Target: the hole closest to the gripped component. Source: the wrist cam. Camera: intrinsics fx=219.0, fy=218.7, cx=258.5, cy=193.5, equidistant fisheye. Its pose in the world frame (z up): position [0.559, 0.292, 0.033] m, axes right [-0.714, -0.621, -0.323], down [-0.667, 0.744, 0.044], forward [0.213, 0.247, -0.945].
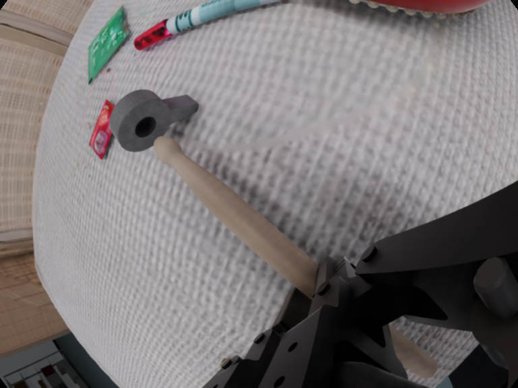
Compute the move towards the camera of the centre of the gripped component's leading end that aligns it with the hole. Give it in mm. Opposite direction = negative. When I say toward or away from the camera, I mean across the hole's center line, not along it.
-3.6
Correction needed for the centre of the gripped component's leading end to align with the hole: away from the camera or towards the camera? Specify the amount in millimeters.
away, 3.6 mm
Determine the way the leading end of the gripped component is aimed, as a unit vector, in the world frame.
[1.00, 0.01, 0.10]
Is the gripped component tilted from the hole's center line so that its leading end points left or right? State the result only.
left
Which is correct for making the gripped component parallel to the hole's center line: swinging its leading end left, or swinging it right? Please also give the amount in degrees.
right, 3°
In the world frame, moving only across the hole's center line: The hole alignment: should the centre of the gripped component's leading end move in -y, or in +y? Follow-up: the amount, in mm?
+y, 1.7 mm
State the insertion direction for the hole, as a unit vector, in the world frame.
[1.00, 0.00, 0.00]
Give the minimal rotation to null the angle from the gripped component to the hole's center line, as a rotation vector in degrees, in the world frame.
[0, 6, -1]
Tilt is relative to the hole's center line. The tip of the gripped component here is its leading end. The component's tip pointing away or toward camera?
toward
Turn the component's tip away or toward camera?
away
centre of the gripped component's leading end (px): [157, 140]
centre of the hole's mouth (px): [145, 127]
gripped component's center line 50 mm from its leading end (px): [218, 198]
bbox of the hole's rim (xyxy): [135, 116, 156, 137]
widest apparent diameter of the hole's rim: 24 px
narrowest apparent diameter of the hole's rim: 16 px
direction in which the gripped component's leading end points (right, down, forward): [-0.75, -0.65, 0.12]
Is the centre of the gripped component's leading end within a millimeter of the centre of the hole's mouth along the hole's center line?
no
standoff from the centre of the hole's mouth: 18.5 mm
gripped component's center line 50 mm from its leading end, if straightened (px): [213, 200]
